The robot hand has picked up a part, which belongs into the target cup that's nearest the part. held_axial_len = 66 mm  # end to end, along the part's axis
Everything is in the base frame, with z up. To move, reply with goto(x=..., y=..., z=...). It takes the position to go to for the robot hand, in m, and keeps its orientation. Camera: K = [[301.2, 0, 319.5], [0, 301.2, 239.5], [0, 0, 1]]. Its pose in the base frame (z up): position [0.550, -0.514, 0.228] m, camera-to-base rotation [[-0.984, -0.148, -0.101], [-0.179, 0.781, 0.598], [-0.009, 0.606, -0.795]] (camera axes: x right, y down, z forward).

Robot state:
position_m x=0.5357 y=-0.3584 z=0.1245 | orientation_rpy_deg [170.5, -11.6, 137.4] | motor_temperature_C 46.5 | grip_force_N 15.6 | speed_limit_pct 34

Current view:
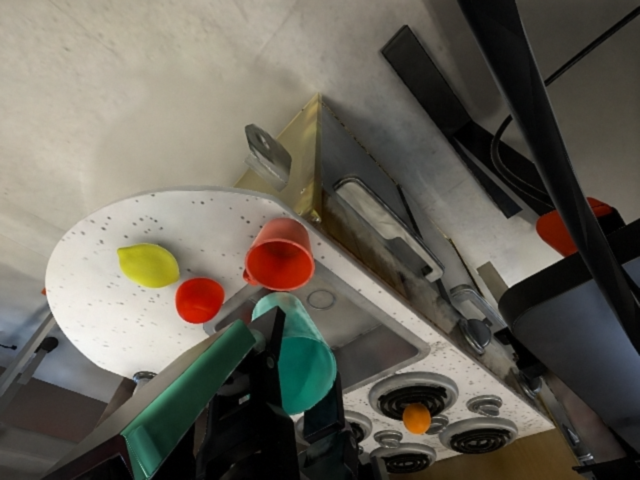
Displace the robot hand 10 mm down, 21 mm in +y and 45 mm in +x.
goto(x=0.5807, y=-0.3374, z=0.1145)
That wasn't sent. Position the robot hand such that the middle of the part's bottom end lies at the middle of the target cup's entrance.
goto(x=0.5404, y=-0.3616, z=0.0781)
